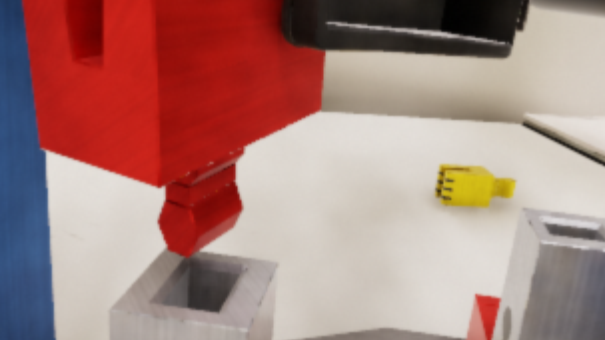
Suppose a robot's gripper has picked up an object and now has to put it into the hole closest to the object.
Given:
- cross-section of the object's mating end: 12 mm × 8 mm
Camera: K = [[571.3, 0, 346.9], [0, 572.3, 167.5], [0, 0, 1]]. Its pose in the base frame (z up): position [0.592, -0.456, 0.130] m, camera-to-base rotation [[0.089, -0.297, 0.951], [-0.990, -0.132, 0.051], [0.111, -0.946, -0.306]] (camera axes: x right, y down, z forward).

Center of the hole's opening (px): (202, 283)
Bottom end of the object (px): (202, 239)
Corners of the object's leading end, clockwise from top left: (163, 250), (211, 220), (237, 229), (191, 260)
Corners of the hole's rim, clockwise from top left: (187, 258), (245, 267), (220, 311), (153, 301)
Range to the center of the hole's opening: 9.8 cm
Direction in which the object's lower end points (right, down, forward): [-0.09, 0.92, 0.39]
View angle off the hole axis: 60 deg
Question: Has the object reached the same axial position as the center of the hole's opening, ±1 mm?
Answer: No
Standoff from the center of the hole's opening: 6 mm
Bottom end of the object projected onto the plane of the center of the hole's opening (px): (200, 273)
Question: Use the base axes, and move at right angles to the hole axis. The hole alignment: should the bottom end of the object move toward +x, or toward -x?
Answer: -x
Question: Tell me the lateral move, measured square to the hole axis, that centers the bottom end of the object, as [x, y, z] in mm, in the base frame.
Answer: [-2.9, -1.3, 0.0]
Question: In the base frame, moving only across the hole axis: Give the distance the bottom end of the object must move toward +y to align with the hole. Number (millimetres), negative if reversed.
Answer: -1
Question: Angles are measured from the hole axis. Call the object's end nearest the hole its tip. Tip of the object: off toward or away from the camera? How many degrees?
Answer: Away, 5°
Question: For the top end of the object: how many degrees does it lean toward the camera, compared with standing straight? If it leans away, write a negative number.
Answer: +5°
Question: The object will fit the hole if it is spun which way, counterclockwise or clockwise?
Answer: counterclockwise
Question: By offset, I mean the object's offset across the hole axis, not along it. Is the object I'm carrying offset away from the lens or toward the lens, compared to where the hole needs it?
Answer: It's offset away from the lens.
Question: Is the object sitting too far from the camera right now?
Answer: Yes
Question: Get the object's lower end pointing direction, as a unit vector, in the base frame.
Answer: [0.09, -0.01, -1.00]
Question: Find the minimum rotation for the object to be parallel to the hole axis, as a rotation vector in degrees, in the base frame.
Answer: [0, 5, 0]
